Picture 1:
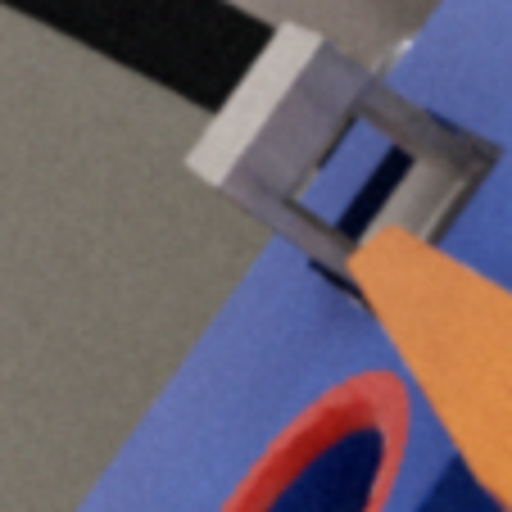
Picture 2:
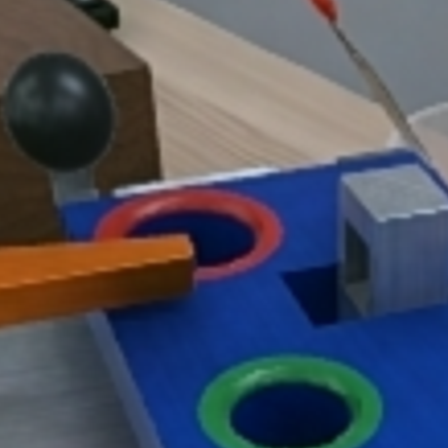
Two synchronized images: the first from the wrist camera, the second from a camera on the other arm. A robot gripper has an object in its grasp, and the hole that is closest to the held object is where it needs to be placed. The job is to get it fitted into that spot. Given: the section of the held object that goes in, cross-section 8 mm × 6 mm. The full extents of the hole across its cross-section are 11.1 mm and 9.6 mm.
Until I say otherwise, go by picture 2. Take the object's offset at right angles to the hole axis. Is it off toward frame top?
Yes
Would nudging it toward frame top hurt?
Yes
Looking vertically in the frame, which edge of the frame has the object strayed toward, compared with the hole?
The top edge
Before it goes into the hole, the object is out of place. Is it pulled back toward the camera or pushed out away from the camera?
Pushed out
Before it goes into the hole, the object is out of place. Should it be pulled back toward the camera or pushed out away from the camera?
Pulled back
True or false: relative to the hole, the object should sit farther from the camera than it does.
False
